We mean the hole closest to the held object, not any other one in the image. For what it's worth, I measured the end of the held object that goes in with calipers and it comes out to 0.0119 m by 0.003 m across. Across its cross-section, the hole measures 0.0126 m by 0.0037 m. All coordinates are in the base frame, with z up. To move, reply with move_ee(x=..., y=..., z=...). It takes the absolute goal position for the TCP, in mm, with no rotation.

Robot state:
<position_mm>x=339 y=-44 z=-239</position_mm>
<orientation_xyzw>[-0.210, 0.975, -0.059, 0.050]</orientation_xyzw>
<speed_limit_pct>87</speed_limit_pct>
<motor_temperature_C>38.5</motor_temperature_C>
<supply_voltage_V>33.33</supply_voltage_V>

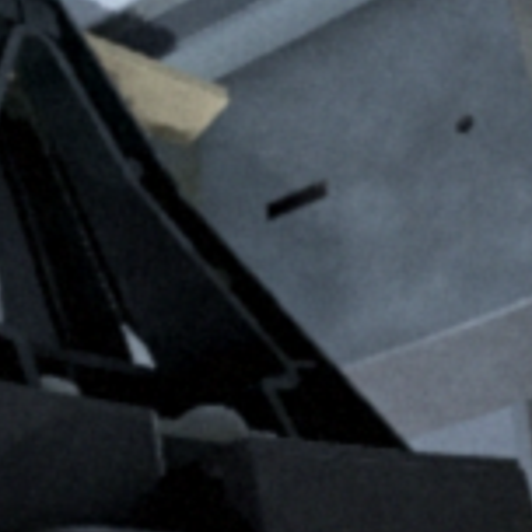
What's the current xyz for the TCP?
x=339 y=-44 z=-239
